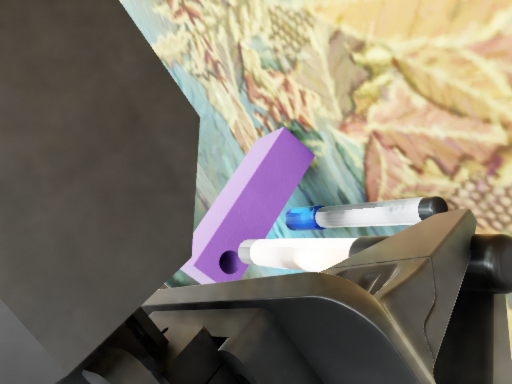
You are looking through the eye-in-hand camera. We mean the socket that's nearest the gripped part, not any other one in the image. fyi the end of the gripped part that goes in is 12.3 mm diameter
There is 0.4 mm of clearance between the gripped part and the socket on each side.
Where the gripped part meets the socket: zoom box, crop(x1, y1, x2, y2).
crop(160, 160, 310, 310)
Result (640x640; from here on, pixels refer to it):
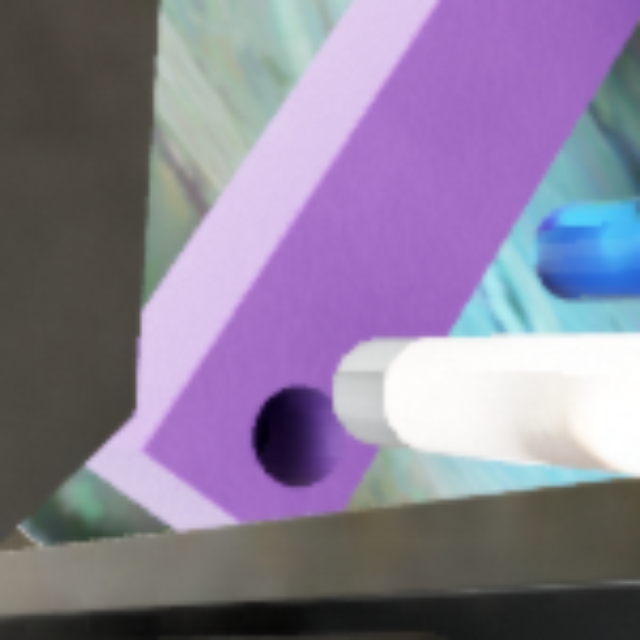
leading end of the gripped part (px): (372, 391)
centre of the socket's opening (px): (299, 436)
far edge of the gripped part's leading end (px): (418, 393)
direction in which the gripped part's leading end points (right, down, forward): [-0.45, 0.10, 0.89]
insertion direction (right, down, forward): [-0.46, 0.12, 0.88]
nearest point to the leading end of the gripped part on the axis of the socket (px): (413, 443)
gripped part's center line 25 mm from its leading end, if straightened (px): (480, 392)
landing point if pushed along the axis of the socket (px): (262, 391)
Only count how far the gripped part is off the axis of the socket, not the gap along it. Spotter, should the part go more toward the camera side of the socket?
No
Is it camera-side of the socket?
Yes.
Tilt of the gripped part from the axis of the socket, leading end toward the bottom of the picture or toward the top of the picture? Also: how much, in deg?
1° up
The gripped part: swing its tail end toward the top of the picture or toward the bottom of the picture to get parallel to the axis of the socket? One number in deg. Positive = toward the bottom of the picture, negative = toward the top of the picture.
-1
